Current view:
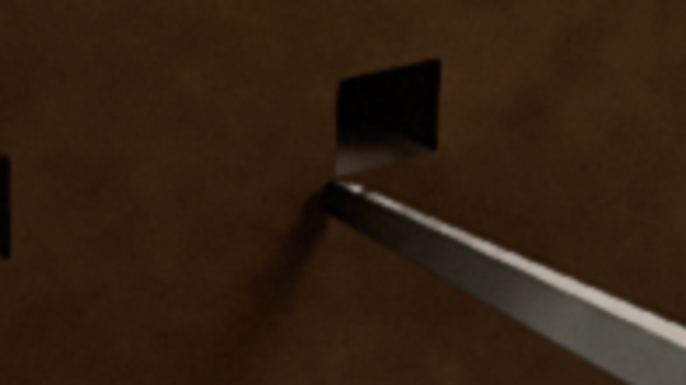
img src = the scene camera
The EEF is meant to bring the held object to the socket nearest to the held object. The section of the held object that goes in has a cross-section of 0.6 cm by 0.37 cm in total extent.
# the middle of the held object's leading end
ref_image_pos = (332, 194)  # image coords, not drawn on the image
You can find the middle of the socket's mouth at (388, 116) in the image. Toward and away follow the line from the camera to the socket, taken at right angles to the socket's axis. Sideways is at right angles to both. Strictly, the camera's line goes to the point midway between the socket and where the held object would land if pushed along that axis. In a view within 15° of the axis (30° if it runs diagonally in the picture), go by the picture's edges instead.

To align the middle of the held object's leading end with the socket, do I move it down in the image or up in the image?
up

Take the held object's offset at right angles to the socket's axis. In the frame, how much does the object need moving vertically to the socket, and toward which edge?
7.3 mm, toward the top edge

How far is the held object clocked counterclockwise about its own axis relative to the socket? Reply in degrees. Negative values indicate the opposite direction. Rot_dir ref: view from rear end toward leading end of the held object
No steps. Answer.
-21

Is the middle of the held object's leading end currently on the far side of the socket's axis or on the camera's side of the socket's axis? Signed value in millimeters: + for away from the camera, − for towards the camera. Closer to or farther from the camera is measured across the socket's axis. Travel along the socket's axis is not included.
-2.4

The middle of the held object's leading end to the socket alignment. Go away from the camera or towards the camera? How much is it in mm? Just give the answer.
away, 2.4 mm

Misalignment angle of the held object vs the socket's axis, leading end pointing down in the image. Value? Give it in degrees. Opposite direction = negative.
0
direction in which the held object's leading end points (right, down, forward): [-0.58, -0.23, 0.78]

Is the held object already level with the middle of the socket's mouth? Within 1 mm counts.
yes
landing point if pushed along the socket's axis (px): (327, 192)
